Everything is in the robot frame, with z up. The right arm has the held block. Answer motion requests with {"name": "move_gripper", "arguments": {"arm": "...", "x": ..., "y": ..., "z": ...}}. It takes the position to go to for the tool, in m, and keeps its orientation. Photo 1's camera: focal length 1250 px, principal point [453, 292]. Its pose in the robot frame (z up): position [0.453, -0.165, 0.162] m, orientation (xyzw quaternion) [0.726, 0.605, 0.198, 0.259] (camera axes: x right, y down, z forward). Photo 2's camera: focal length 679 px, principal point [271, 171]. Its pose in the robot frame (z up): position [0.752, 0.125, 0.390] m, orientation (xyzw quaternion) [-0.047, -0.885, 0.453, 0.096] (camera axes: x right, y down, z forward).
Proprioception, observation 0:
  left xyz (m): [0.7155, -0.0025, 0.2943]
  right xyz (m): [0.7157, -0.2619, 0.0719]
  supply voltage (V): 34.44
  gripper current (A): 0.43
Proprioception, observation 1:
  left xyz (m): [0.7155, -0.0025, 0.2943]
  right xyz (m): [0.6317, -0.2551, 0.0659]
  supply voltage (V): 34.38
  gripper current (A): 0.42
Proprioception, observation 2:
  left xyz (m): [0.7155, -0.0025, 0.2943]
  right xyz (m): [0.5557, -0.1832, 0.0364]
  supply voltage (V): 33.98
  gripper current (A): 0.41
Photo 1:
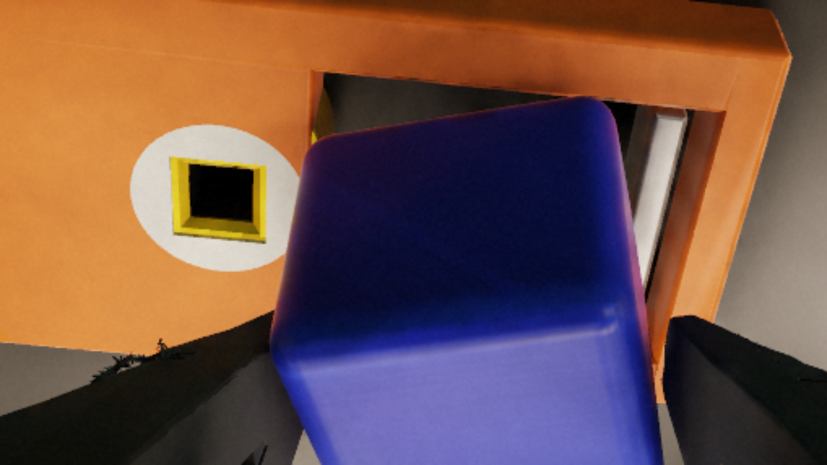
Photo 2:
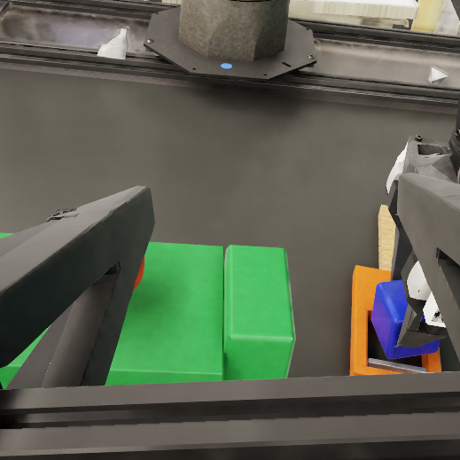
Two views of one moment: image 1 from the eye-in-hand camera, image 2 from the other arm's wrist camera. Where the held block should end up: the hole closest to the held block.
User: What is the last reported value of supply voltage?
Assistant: 33.98 V

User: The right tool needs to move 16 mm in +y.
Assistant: {"name": "move_gripper", "arguments": {"arm": "right", "x": 0.5557, "y": -0.1672, "z": 0.0364}}

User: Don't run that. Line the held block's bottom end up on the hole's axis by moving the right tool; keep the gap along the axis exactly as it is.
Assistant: {"name": "move_gripper", "arguments": {"arm": "right", "x": 0.5602, "y": -0.1816, "z": 0.0364}}
